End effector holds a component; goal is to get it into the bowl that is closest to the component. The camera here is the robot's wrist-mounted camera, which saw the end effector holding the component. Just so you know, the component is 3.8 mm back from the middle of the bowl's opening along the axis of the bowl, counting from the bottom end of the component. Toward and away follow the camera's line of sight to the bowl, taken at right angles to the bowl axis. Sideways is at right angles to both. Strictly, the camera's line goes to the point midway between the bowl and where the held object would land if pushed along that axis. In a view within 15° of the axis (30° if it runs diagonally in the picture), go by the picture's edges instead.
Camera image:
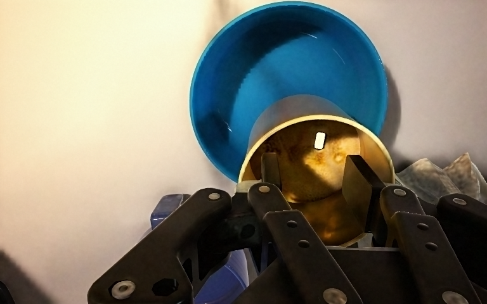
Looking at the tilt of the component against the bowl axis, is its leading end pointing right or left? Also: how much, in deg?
1 degree right
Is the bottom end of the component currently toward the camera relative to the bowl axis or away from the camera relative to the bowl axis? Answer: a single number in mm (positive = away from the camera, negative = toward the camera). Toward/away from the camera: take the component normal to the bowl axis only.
24.5
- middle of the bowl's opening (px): (287, 108)
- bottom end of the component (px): (301, 147)
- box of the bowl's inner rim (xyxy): [193, 5, 383, 192]
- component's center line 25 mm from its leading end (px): (306, 164)
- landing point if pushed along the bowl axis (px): (300, 144)
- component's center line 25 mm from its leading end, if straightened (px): (306, 163)
